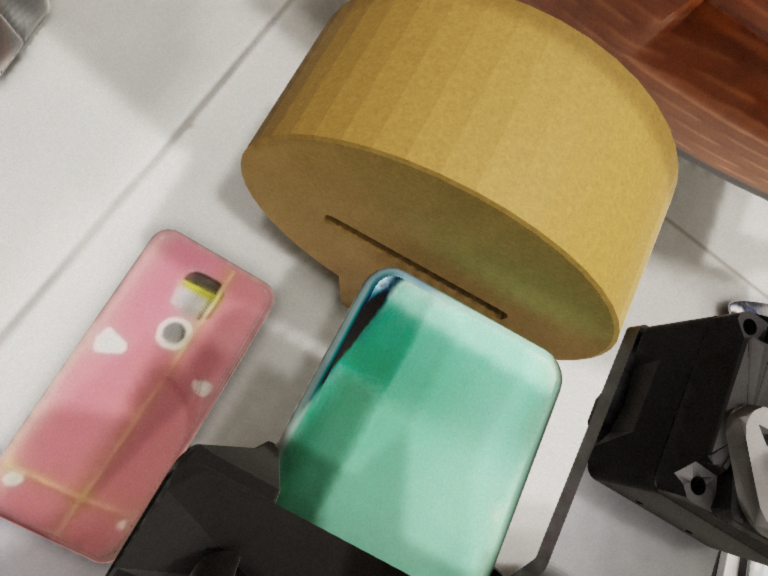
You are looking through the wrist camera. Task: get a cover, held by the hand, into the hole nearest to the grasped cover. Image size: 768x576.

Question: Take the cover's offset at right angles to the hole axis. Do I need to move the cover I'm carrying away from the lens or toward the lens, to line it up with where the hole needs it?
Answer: I need to move it away from the lens.
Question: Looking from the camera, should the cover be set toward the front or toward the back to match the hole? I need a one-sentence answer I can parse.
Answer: It should be set toward the back.
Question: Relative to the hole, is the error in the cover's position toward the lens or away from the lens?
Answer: Toward the lens
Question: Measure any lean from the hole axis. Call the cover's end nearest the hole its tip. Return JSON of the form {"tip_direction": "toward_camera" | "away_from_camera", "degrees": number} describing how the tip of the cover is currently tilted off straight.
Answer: {"tip_direction": "away_from_camera", "degrees": 4}
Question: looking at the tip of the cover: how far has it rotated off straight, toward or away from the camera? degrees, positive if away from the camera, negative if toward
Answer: +4°
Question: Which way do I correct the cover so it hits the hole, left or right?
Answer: left
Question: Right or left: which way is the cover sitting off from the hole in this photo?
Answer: right
